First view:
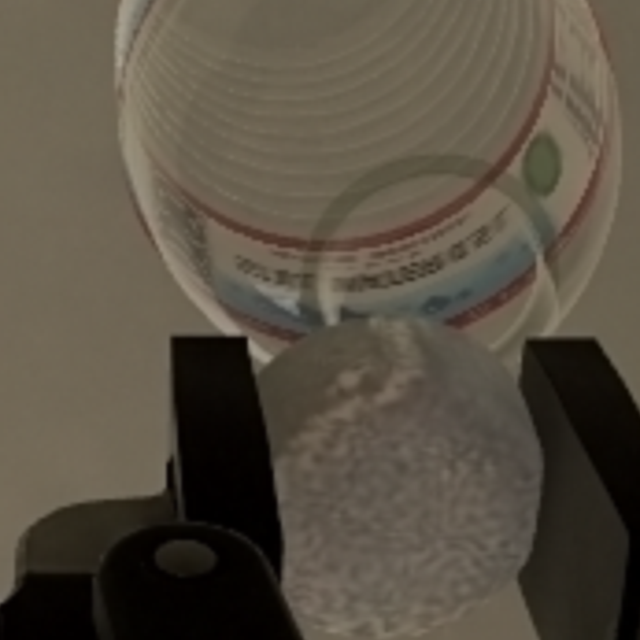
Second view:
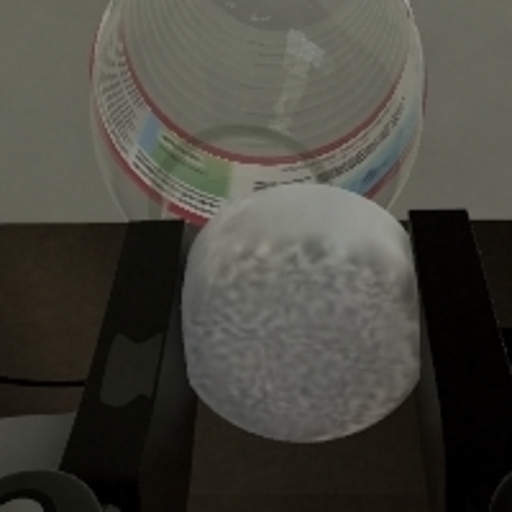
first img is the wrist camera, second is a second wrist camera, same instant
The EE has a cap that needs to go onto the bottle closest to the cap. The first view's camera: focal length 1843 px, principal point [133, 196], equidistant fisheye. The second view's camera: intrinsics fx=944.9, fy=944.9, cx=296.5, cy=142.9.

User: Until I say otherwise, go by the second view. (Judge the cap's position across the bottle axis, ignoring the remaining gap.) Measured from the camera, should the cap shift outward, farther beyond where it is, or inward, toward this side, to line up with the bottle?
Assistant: Outward
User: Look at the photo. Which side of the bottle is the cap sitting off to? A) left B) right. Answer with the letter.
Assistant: B
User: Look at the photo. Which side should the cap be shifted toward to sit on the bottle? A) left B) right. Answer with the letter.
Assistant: A
